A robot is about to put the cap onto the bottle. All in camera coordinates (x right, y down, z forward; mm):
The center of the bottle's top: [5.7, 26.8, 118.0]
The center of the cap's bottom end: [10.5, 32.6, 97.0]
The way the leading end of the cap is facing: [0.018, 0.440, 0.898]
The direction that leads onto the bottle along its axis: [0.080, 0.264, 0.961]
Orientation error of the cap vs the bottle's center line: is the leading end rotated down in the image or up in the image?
Down

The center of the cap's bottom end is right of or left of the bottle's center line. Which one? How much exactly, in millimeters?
6.2 mm right

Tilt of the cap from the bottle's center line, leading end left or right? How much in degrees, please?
4 deg left

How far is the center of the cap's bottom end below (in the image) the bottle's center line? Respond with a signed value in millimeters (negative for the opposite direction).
11.2
